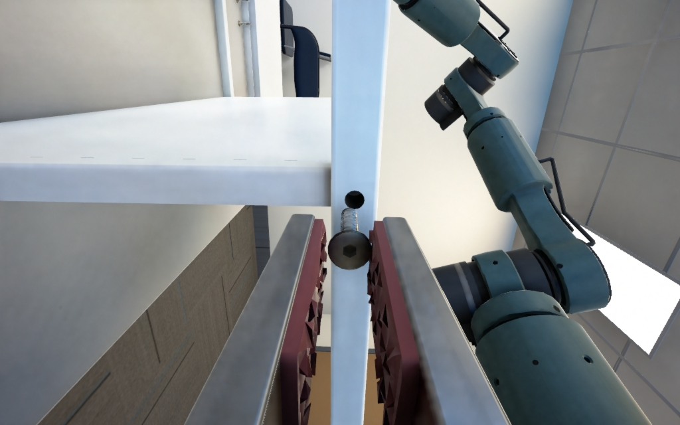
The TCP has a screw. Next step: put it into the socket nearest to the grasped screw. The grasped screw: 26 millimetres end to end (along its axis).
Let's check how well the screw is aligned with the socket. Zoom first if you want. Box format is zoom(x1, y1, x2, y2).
zoom(310, 160, 420, 270)
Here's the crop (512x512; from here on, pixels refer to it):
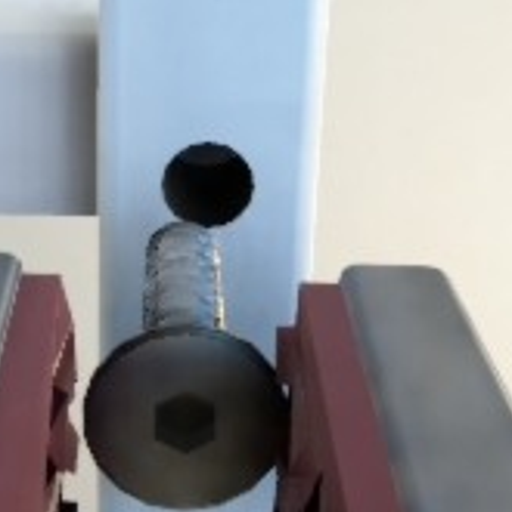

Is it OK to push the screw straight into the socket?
No. Swing the screw's back end 4.0° farther from the camera, pivoting on its leading end. Move the screw 1.8 mm right and 2.9 mm closer to the camera. Then slide it straight in.

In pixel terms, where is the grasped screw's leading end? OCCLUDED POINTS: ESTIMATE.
(181, 251)

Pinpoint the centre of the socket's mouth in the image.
(207, 185)

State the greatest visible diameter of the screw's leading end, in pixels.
71 px

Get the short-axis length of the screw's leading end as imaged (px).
66 px

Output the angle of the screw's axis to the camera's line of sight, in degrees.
19.5°

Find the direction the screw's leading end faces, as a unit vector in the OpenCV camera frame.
[0.02, -0.33, 0.94]

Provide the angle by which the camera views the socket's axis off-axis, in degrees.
20.8°

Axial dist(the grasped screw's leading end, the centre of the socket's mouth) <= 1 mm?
no

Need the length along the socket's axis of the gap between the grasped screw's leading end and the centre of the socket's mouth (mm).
4.8 mm

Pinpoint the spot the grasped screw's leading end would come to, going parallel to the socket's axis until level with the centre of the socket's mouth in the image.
(182, 224)
